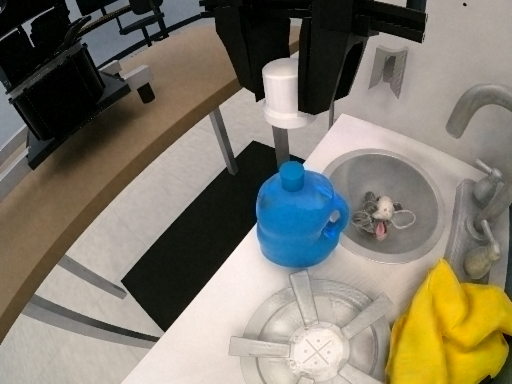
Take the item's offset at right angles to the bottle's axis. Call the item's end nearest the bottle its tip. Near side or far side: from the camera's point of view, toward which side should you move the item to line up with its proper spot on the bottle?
Far side

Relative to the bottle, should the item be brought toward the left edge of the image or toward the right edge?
It should be brought toward the left edge.
